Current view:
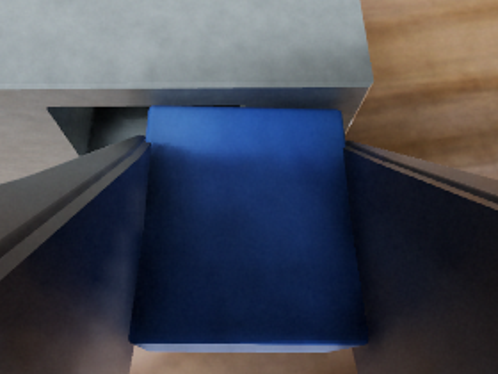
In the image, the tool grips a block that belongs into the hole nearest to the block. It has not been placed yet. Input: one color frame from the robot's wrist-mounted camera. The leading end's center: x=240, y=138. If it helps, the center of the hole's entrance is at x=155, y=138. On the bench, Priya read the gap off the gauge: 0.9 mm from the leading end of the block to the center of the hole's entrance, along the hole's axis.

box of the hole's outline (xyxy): [44, 105, 246, 164]

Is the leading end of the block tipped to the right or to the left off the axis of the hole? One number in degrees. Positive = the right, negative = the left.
0.9
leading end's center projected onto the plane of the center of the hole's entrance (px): x=240, y=132
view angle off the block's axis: 71.2 deg

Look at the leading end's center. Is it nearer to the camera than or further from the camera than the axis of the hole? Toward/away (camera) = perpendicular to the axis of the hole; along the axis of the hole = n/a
nearer

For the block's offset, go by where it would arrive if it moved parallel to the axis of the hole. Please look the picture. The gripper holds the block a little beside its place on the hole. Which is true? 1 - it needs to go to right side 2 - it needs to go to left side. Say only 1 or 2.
2

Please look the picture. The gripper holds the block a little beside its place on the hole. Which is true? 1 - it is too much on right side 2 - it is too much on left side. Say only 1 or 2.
1
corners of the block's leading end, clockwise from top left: x=148, y=103, x=342, y=107, x=311, y=165, x=159, y=163
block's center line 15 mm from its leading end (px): x=241, y=250
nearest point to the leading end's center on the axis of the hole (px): x=155, y=144

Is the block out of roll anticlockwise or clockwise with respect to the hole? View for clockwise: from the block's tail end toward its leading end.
clockwise

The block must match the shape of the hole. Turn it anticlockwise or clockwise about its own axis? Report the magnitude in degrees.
anticlockwise, 2.1 deg
